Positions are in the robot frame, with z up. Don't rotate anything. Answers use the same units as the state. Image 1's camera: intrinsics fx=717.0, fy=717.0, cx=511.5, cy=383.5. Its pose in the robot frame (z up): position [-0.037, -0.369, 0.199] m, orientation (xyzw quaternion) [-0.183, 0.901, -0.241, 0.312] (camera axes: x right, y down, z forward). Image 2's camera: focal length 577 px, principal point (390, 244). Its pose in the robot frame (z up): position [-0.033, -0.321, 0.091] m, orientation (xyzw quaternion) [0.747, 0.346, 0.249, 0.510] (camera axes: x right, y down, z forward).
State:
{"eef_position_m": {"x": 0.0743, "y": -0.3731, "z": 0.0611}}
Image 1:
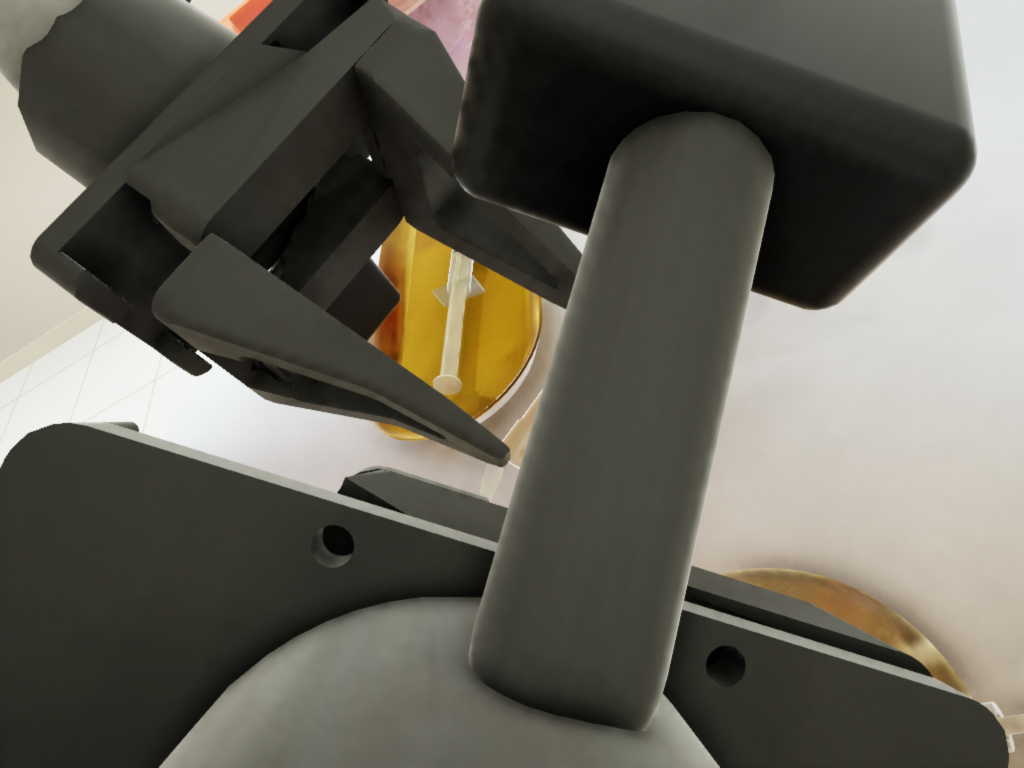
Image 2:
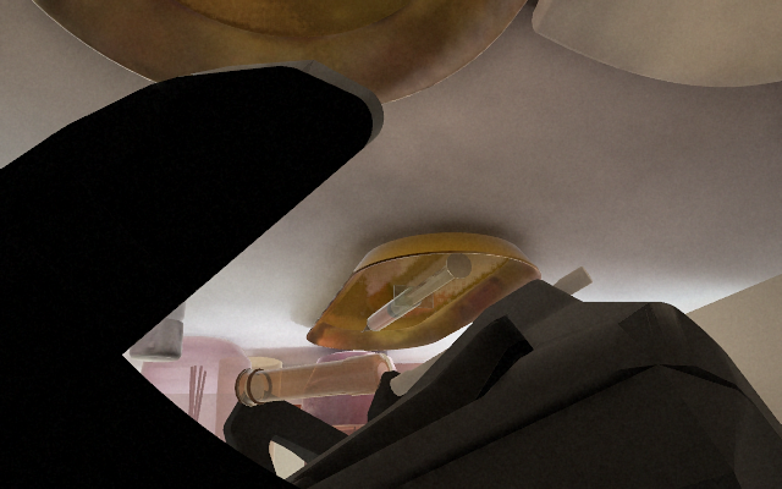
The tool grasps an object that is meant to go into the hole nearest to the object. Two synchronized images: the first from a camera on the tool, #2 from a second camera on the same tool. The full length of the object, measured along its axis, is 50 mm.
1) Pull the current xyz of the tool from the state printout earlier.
{"x": 0.0743, "y": -0.3731, "z": 0.0611}
